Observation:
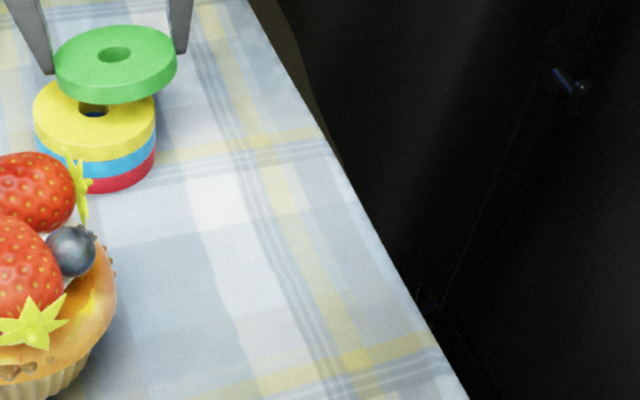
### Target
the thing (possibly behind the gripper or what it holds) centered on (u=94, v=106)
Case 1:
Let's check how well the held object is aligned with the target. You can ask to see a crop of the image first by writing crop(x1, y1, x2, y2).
crop(10, 0, 270, 260)
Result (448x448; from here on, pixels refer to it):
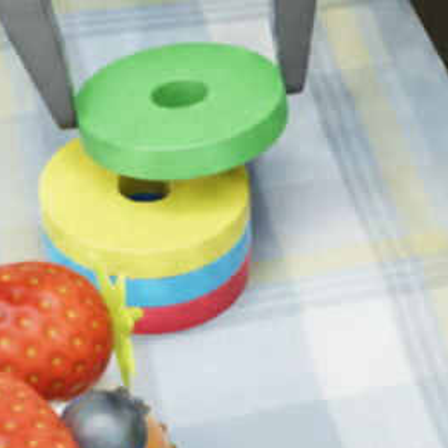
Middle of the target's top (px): (145, 183)
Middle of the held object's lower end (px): (185, 124)
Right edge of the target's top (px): (250, 180)
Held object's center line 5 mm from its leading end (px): (181, 104)
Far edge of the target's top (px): (143, 119)
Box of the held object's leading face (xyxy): [80, 72, 288, 181]
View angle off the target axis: 51°
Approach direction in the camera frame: [-0.11, 0.71, 0.70]
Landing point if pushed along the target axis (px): (186, 161)
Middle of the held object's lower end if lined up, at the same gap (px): (143, 145)

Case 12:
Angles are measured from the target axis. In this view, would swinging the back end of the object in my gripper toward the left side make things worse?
Yes

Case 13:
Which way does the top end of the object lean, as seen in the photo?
Left

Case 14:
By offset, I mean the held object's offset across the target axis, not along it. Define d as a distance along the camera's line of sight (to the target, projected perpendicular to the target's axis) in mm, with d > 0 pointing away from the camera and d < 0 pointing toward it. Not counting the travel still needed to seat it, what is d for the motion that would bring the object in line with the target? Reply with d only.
-6.9

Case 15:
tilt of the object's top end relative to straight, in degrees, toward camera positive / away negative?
-7°
